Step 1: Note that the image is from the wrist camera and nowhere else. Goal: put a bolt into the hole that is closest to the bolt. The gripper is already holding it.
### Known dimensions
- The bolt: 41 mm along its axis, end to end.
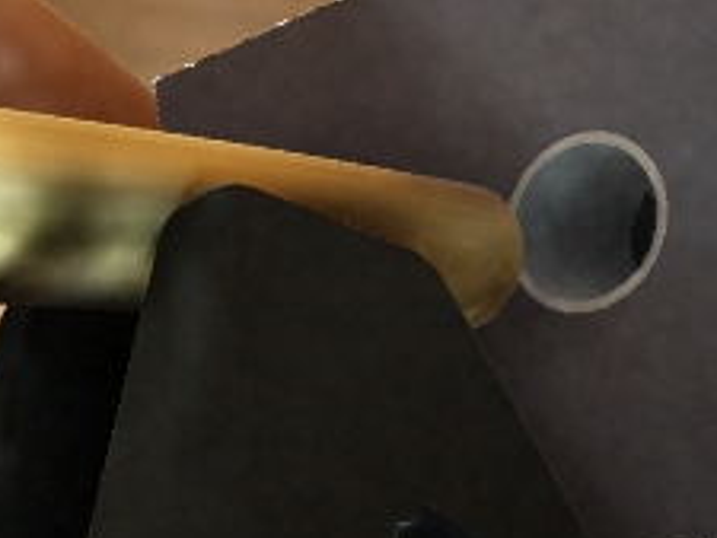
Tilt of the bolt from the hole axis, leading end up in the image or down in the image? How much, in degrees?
1° down
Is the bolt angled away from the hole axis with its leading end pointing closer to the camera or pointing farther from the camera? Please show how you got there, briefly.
If it were straight, the bolt would be seen about 41° from end-on
It's seen about 37° from end-on
Its tail end leans 41 - 37 = 4° closer to the camera, so its leading end points farther from the camera
Answer: Farther
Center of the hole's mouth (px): (584, 222)
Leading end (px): (468, 260)
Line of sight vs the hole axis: 38°
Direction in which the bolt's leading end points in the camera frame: [0.60, 0.10, 0.79]
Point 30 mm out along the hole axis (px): (173, 181)
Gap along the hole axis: 9.2 mm
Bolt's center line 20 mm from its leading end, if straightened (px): (178, 238)
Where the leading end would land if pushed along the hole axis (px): (577, 268)
